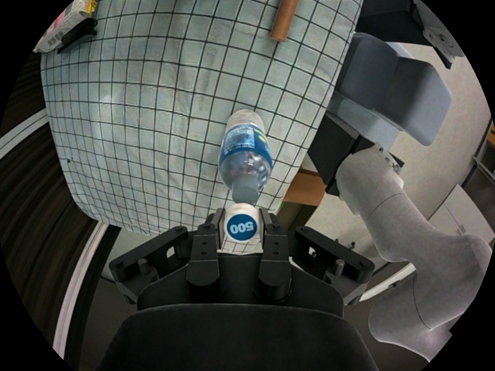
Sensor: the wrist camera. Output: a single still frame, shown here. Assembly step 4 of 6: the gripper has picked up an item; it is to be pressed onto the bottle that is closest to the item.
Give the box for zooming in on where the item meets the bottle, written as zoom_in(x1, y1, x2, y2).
zoom_in(200, 150, 300, 250)
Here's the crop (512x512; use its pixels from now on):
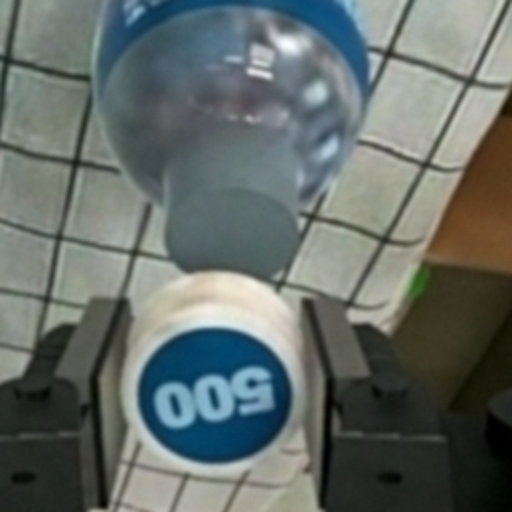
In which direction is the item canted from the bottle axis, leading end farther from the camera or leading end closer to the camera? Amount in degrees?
27° farther
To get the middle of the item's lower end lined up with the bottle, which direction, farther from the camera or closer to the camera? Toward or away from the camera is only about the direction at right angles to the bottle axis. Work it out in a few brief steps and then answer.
Leading end at [215, 355], bottle at [232, 240]
Gap along the axis ≈ 18.1 mm
Pushed straight on, it lands at [216, 281]
Its miss has a component of 41.6 px farther from the camera
Scale that way ≈ 3.81 px/mm
Offset = 41.6 / 3.81 = 10.9 mm
So: closer
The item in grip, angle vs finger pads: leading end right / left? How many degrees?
0°
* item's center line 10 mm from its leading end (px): [215, 379]
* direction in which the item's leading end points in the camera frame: [-0.02, -0.22, 0.98]
